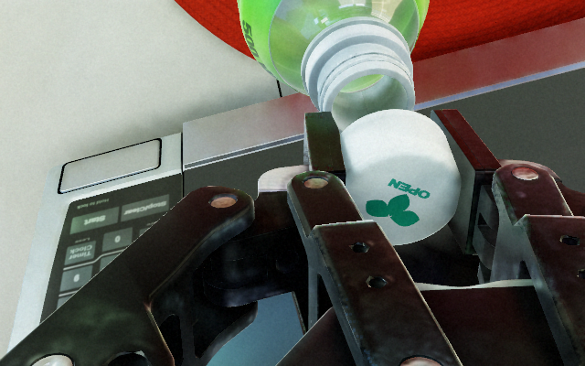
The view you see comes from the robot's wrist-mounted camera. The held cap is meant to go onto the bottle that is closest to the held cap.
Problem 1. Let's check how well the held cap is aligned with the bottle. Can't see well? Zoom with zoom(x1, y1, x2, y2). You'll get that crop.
zoom(240, 40, 460, 260)
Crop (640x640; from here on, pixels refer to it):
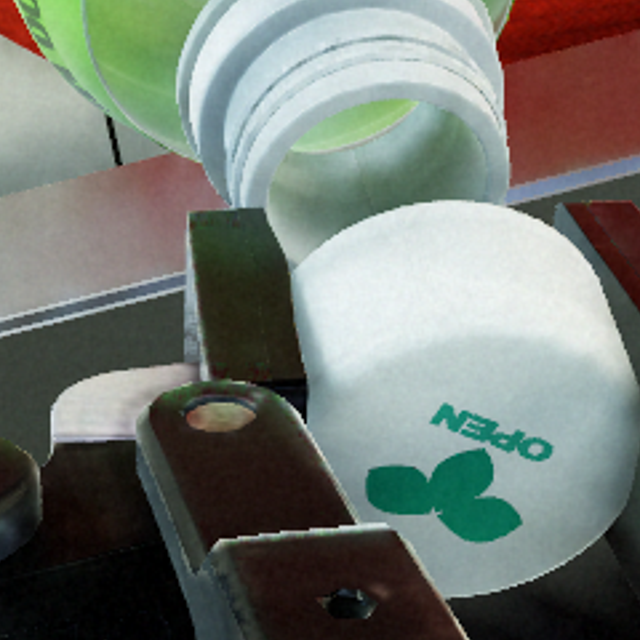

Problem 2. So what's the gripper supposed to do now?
Tilt the held cap's tail end 3° to the right and 5° further from the camera, pivoting on its leading end. Then slide it straight on.
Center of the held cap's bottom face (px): [430, 341]
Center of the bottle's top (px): [378, 195]
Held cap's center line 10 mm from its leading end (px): [449, 414]
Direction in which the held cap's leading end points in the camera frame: [-0.05, -0.63, 0.77]
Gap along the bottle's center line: 21.0 mm
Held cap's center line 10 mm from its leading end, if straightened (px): [457, 420]
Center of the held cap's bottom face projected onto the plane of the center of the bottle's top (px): [379, 194]
